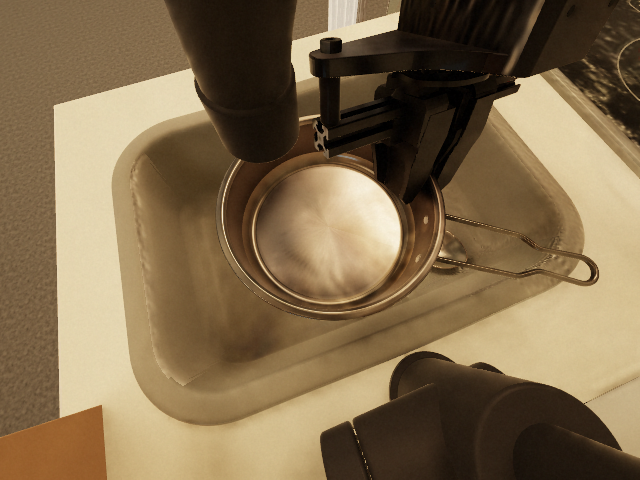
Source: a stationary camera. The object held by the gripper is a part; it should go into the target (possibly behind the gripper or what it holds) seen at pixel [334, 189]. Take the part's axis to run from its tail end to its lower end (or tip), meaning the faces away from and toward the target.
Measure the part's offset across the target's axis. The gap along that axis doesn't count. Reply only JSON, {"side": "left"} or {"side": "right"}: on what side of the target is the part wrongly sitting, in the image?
{"side": "left"}

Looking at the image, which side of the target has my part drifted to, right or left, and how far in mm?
Left, 2.2 mm

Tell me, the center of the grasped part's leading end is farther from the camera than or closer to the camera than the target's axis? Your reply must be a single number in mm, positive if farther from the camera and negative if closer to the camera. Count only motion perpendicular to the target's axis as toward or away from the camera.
-23.8

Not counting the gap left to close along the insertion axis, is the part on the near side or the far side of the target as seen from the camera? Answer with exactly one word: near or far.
near

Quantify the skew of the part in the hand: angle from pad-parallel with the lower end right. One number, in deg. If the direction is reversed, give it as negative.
8

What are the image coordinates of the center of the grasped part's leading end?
[328, 227]

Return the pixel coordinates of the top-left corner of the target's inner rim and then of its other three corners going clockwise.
[119, 143], [434, 49], [594, 246], [160, 432]

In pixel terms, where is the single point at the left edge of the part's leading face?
[250, 222]

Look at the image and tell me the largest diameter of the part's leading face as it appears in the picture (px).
158

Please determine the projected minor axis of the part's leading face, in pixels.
146

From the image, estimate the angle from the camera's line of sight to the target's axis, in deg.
31

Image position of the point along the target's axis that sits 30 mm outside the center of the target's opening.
[336, 155]

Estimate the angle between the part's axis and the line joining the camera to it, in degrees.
23

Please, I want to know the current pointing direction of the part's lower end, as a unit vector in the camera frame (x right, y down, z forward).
[-0.01, 0.34, 0.94]

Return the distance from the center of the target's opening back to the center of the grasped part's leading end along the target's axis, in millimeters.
1.3

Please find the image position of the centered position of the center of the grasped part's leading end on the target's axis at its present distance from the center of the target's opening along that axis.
[334, 188]

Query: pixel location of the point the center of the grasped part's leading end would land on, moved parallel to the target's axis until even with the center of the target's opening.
[328, 228]

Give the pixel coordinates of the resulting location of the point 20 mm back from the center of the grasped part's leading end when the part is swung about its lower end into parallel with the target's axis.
[328, 210]
